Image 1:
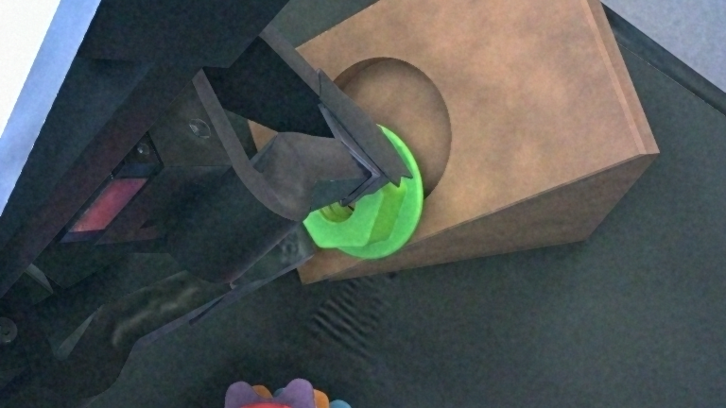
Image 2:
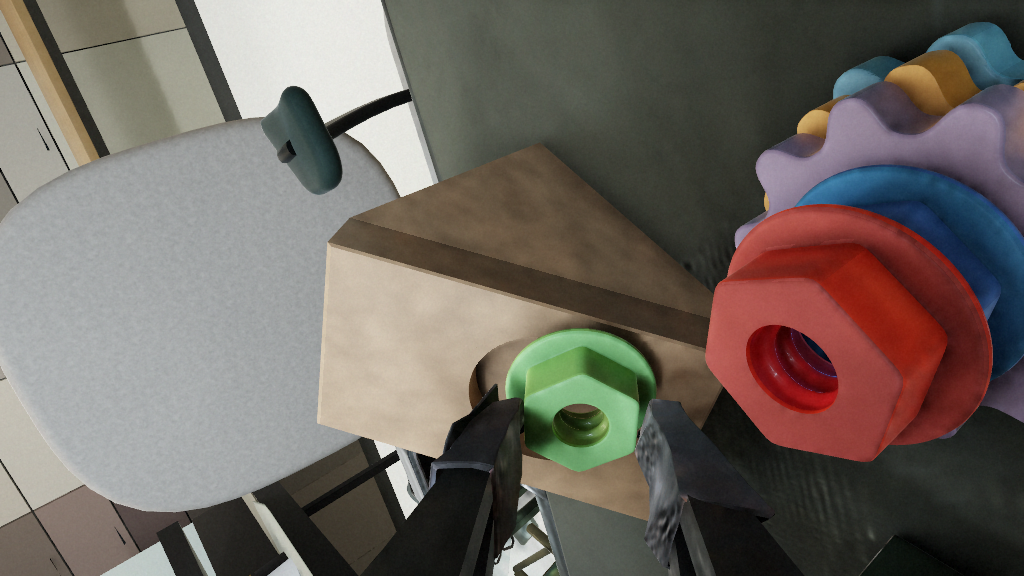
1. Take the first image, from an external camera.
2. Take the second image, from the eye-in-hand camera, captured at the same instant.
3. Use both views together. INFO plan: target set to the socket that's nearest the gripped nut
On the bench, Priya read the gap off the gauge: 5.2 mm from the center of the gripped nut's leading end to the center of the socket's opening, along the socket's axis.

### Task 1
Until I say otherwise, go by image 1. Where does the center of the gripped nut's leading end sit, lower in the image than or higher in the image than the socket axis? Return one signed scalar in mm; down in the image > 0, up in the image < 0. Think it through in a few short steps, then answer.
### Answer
Leading end at x=364, y=189, socket at x=379, y=136
Gap along the axis ≈ 5.2 mm
Pushed straight in, it lands at x=375, y=188
Its miss has a component of 51.4 px down in the image
Scale that way ≈ 3.95 px/mm
Offset = 51.4 / 3.95 = 13.0 mm
So: +13.0
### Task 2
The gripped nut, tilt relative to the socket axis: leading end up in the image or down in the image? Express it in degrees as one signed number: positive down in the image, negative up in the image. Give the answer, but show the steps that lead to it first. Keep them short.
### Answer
Leading end at x=364, y=189
10 mm back along its center line: x=341, y=195
If it were straight, that would be at x=343, y=192
The difference has a component of 3.4 px down in the image
At about 4.17 px/mm, that's 3.4 / 4.17 = 0.8 mm
Its back end leans asin(0.8 / 10) = 5° that way, so its leading end points up in the image
So: -5
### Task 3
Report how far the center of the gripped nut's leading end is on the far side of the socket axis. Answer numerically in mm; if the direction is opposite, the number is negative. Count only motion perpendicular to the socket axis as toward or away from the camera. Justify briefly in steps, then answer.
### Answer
Image 1: leading end at x=364, y=189, socket at x=379, y=136
Image 2: leading end at x=580, y=388, socket at x=546, y=402
Let g be the gap along the axis, d the offset away from image 1's camera, and s the offset downward in image 1
s ≈ 13.0 mm
In image 1 it looks 3.7 mm out along the axis: 0.49 g + 0.87 d - 0.05 s = 3.7
In image 2 it looks 7.0 mm across the axis (right is positive): 0.92 d + 0.38 s = 7.0
Solving: g = 4.9 mm, d = 2.2 mm
So: +2.2
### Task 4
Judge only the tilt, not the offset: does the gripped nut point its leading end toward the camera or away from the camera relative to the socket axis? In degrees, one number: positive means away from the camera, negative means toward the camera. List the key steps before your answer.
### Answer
If it were straight, the gripped nut would be seen about 31° from end-on
It's seen about 36° from end-on
Its back end leans 36 - 31 = 5° away from the camera, so its leading end points toward the camera
So: -5
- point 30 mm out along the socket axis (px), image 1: x=312, y=137
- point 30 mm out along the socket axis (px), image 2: x=526, y=496
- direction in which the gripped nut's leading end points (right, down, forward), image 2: [0.08, -0.49, 0.87]
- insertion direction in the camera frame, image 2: [0.19, -0.52, 0.84]
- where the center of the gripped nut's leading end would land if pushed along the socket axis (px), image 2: x=582, y=374
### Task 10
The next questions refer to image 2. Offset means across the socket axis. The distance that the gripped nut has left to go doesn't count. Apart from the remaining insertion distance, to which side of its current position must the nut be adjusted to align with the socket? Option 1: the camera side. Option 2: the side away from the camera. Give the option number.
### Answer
2
